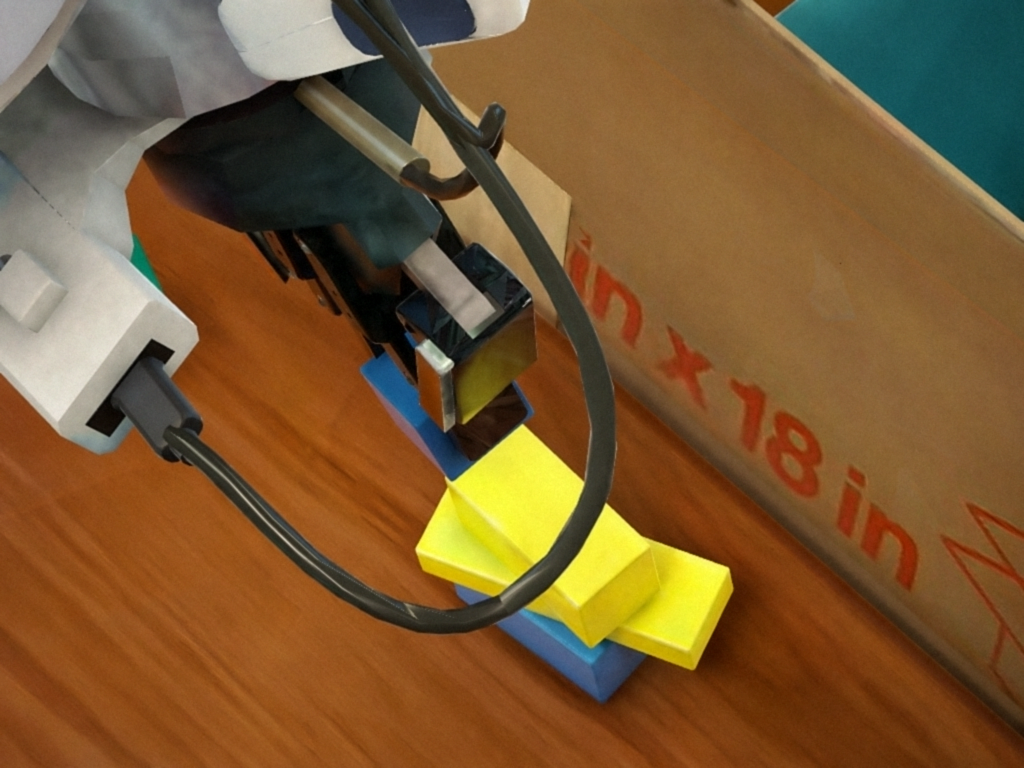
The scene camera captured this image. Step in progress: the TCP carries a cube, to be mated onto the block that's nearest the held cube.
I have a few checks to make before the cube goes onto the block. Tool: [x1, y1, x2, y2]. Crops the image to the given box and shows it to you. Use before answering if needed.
[240, 250, 730, 740]
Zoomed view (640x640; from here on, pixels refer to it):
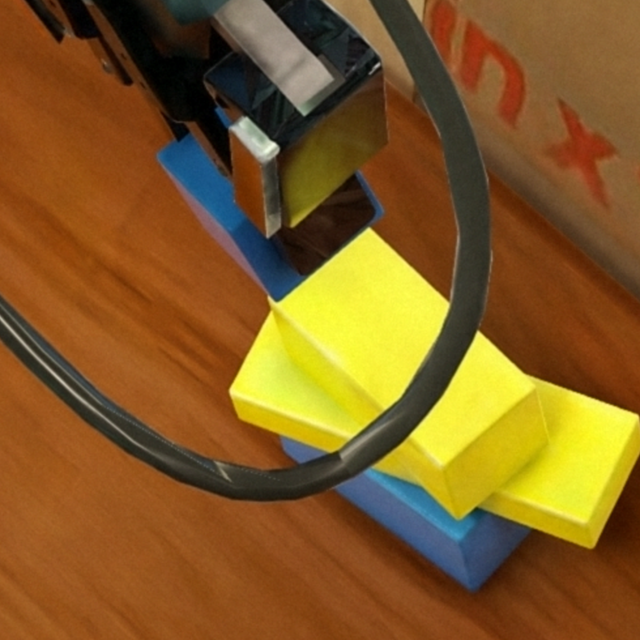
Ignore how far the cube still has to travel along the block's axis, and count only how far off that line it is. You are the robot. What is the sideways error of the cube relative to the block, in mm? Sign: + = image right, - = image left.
-15 mm
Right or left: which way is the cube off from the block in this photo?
It's off to the left.
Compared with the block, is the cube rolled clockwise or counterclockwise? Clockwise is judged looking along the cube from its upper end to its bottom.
Clockwise
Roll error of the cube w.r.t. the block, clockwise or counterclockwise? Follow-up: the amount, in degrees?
Clockwise, 4°
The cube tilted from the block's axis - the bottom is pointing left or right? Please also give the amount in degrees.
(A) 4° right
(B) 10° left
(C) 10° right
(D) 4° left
C
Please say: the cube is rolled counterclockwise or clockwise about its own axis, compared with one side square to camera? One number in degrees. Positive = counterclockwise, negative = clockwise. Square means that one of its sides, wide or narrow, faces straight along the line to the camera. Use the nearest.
9
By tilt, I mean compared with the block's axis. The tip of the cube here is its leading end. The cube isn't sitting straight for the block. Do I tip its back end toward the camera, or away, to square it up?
Toward
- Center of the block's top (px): (400, 339)
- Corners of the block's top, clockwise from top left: (264, 295), (359, 216), (538, 384), (441, 467)
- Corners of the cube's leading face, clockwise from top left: (203, 228), (311, 138), (387, 214), (277, 306)
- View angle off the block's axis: 29°
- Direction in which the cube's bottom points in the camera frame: [0.33, 0.54, 0.78]
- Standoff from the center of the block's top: 6.5 cm
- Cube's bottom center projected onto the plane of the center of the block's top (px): (337, 362)
